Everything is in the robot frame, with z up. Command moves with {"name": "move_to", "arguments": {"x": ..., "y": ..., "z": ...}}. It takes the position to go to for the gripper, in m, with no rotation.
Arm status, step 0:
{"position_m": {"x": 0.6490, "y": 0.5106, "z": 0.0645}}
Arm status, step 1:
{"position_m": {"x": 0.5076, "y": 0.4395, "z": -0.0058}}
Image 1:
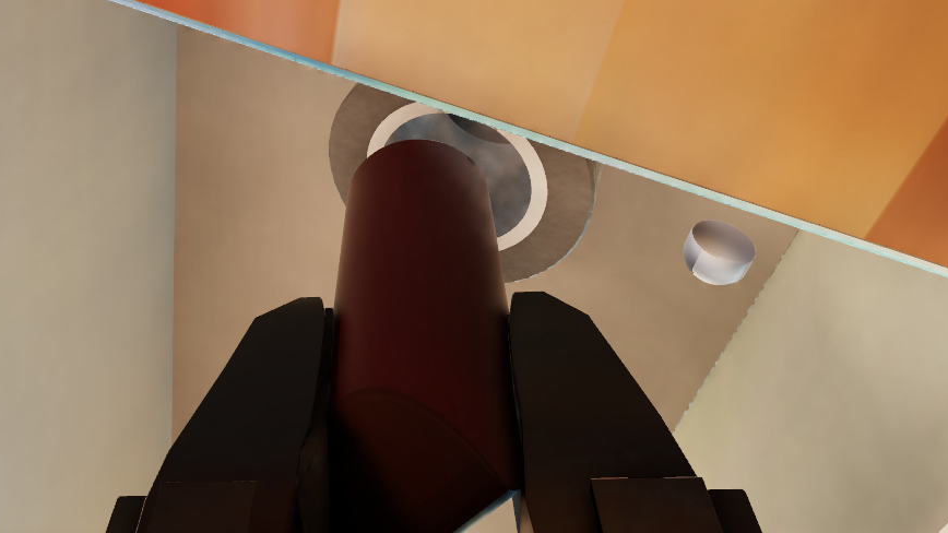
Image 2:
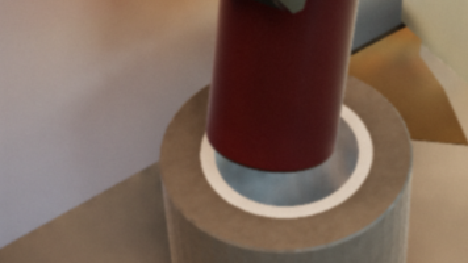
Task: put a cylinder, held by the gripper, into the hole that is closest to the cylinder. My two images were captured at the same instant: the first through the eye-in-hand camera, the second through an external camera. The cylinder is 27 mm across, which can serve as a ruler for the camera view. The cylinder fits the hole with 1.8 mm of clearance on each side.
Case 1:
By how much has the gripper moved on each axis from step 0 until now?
{"x": -0.1414, "y": -0.0711, "z": -0.0703}
